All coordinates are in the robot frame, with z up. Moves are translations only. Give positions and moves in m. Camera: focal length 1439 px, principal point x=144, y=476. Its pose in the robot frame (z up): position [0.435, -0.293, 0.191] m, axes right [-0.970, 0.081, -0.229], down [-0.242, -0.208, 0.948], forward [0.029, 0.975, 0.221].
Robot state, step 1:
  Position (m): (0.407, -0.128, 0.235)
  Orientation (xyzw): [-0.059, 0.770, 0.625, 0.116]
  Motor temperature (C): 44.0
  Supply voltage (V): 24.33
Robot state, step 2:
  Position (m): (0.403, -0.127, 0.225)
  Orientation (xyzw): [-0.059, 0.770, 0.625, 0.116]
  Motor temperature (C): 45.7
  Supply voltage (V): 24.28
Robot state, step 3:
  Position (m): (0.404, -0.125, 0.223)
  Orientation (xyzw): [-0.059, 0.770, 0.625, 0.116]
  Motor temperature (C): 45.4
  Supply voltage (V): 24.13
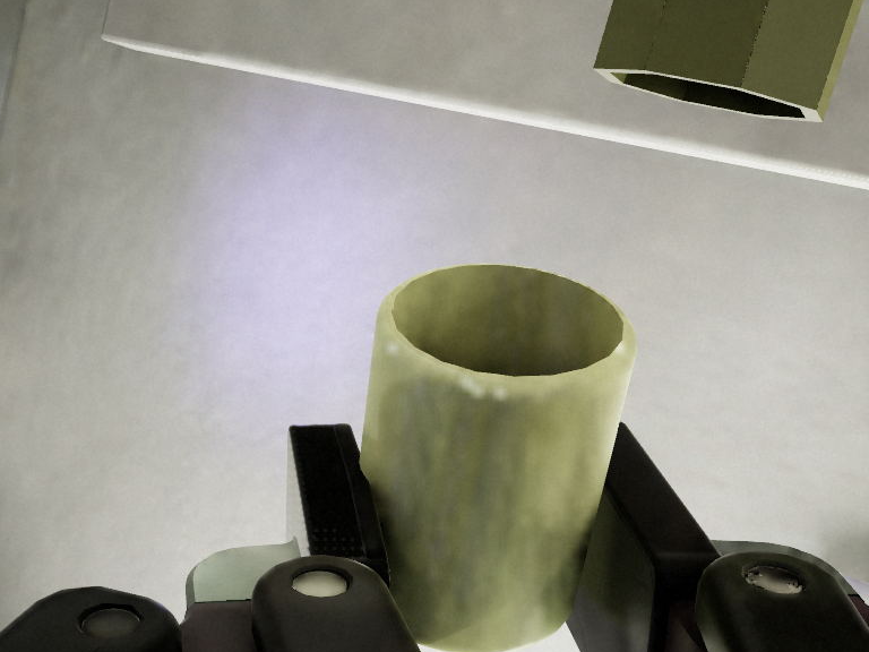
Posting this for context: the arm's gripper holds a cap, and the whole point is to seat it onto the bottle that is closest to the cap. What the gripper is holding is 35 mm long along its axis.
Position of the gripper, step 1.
(0.407, -0.128, 0.235)
